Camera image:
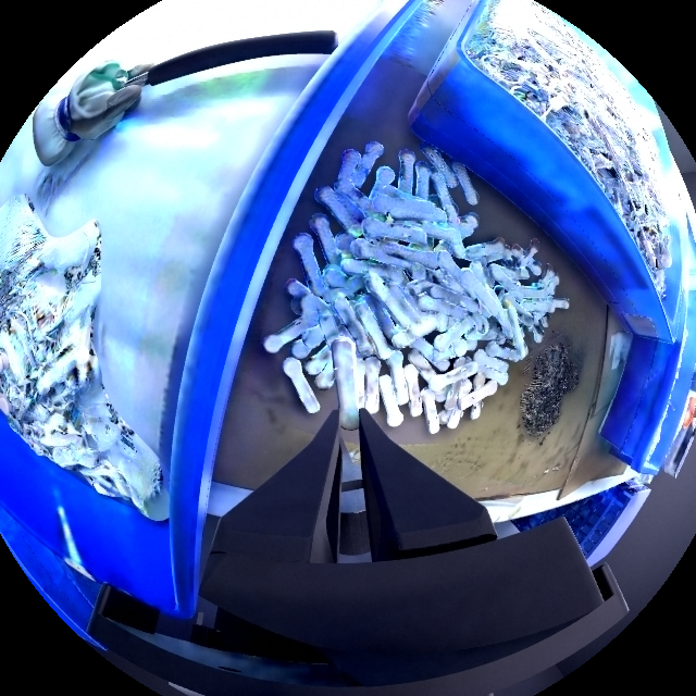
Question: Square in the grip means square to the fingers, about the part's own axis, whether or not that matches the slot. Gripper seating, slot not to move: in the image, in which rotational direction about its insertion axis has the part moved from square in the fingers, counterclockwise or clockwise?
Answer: Clockwise
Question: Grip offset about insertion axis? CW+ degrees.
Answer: +7°
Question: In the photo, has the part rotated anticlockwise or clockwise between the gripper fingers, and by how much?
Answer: It has rotated 7° clockwise between the fingers.
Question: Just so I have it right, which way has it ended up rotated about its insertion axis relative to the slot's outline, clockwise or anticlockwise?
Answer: Clockwise
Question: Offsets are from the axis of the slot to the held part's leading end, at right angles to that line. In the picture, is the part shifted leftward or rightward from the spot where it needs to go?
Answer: It's shifted rightward.
